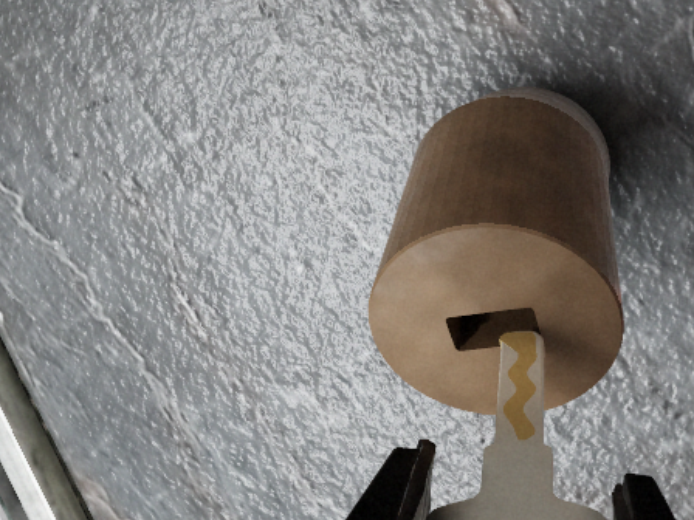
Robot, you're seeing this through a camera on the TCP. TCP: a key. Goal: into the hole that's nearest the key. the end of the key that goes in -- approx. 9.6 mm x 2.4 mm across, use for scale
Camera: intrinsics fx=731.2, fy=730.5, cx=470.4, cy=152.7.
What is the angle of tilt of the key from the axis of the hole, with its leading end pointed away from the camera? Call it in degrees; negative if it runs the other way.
0.1
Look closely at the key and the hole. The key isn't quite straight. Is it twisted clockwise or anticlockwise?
clockwise
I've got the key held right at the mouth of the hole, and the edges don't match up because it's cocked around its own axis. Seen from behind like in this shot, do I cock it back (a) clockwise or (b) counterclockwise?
b
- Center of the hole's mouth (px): (493, 329)
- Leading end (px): (521, 335)
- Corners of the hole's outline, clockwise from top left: (444, 317), (532, 306), (542, 341), (456, 351)
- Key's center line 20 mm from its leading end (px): (517, 434)
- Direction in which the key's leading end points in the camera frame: [0.09, -0.50, 0.86]
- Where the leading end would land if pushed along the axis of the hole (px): (522, 331)
